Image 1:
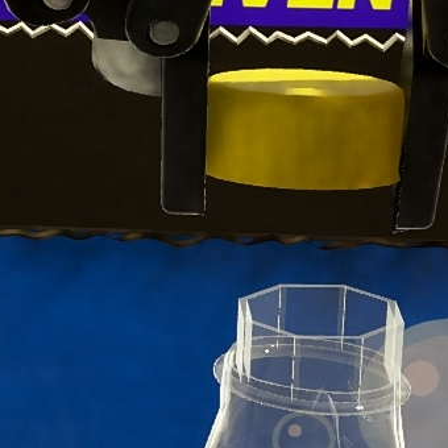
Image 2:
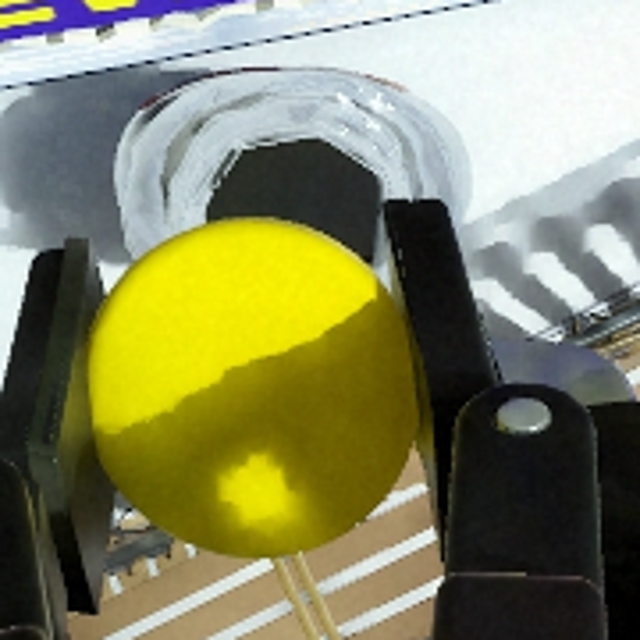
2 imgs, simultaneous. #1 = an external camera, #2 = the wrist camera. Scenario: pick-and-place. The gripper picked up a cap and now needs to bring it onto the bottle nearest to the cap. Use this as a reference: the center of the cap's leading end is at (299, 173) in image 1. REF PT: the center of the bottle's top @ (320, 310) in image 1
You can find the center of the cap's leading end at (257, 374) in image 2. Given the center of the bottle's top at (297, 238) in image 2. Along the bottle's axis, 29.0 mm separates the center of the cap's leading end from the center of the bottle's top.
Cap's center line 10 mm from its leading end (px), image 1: (302, 115)
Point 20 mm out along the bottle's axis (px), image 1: (327, 203)
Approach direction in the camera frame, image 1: [-0.04, 0.93, 0.36]
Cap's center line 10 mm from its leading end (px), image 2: (251, 382)
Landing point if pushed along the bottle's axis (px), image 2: (264, 332)
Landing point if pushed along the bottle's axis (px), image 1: (290, 332)
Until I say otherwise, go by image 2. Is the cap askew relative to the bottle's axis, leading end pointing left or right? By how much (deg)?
1° right
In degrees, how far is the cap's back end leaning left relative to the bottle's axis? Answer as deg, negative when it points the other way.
1
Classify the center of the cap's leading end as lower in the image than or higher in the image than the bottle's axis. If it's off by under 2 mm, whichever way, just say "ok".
Lower
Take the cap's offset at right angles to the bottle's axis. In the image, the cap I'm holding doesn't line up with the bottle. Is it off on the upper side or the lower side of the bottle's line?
lower
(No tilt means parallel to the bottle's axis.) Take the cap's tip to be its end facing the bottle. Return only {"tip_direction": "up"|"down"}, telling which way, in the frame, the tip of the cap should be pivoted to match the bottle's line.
{"tip_direction": "up"}
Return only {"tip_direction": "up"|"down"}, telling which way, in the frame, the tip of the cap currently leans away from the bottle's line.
{"tip_direction": "down"}
